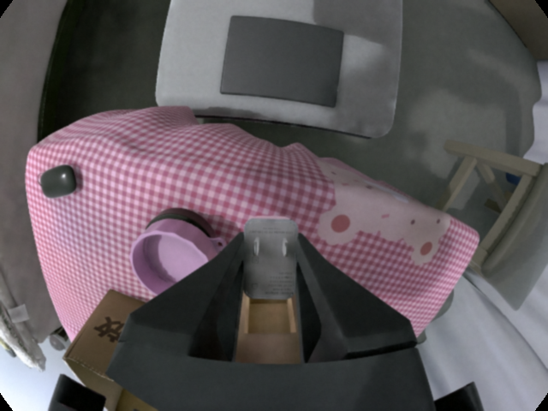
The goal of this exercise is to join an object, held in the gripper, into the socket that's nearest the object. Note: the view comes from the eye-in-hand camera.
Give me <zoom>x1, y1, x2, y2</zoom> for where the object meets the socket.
<zoom>170, 190, 380, 400</zoom>
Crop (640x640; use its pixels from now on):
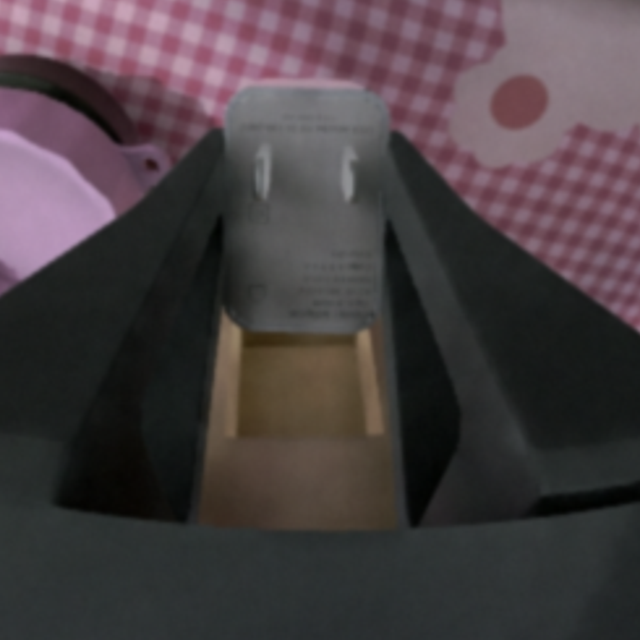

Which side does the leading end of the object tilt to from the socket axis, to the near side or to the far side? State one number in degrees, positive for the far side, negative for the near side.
-22

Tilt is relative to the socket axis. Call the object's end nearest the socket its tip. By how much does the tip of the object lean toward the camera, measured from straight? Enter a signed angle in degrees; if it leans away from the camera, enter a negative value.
22°

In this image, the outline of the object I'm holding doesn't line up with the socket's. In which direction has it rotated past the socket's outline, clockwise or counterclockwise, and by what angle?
Clockwise, 2°.

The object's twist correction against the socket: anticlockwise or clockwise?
The twist correction is anticlockwise.

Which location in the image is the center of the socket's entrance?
[301, 348]

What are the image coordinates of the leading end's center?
[302, 290]

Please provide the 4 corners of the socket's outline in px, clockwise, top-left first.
[236, 277], [360, 275], [384, 434], [224, 437]

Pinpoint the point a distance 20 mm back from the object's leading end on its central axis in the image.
[304, 190]

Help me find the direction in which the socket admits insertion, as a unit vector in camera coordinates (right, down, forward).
[-0.01, 0.93, 0.36]

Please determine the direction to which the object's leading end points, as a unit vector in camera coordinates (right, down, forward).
[-0.03, 1.00, -0.02]

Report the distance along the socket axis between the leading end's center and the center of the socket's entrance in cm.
1.63 cm

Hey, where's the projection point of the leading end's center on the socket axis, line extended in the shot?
[301, 290]

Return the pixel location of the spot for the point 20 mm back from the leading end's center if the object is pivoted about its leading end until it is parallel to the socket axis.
[302, 206]

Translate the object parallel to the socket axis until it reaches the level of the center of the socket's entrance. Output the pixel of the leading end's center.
[302, 348]

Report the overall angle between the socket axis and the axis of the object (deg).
22
